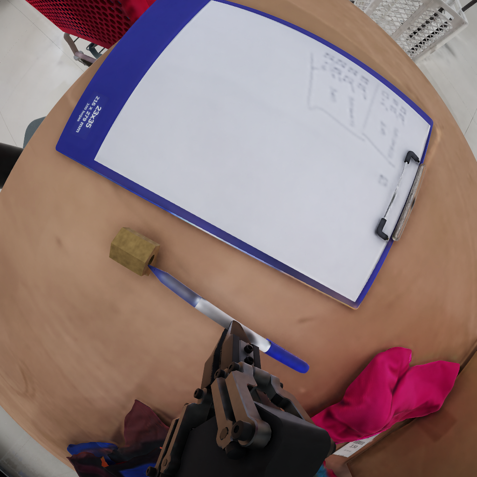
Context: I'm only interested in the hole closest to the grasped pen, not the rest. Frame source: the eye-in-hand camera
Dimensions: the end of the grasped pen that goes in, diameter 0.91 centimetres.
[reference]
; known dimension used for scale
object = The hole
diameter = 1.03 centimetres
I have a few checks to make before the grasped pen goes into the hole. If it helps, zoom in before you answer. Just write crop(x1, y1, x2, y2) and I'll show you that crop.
crop(120, 220, 220, 320)
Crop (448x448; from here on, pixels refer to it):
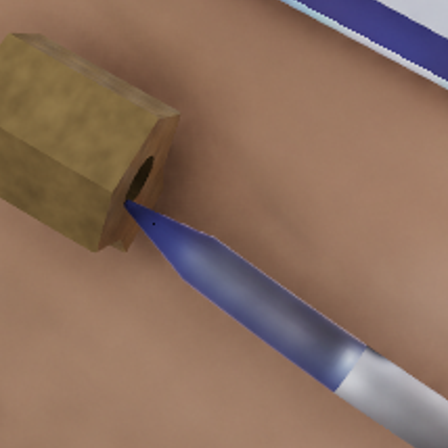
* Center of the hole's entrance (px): (139, 181)
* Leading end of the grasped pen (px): (126, 202)
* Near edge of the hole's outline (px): (133, 178)
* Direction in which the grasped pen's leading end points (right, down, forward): [-0.81, -0.59, -0.04]
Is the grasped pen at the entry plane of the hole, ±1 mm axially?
Yes
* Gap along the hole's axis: 0.4 mm
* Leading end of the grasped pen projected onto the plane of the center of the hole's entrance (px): (123, 201)
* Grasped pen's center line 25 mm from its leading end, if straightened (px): (253, 272)
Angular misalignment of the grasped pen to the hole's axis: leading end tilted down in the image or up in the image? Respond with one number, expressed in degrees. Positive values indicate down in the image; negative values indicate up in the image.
-9
